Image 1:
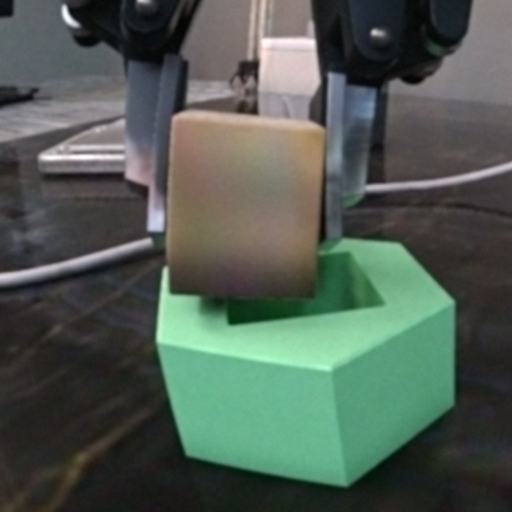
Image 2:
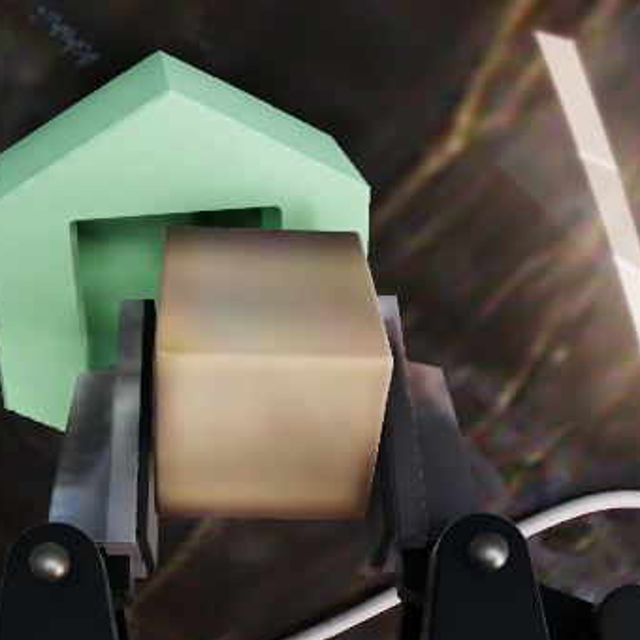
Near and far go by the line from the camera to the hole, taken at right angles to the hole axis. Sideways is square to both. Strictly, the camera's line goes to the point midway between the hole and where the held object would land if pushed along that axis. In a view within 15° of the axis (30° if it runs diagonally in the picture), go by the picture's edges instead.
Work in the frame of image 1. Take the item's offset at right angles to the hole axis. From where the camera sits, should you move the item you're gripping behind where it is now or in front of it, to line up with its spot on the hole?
Behind
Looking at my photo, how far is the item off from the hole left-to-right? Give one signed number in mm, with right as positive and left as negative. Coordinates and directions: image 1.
-12.4 mm
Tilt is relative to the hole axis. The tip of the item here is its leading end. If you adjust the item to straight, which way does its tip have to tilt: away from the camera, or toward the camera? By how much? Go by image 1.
Away from the camera, 6 degrees
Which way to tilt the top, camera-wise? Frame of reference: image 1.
Toward the camera.
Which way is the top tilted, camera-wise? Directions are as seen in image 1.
Away from the camera.
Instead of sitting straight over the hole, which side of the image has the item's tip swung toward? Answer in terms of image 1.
Left
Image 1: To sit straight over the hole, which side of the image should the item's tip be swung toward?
Right
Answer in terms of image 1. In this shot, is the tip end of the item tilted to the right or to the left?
It's tilted to the left.
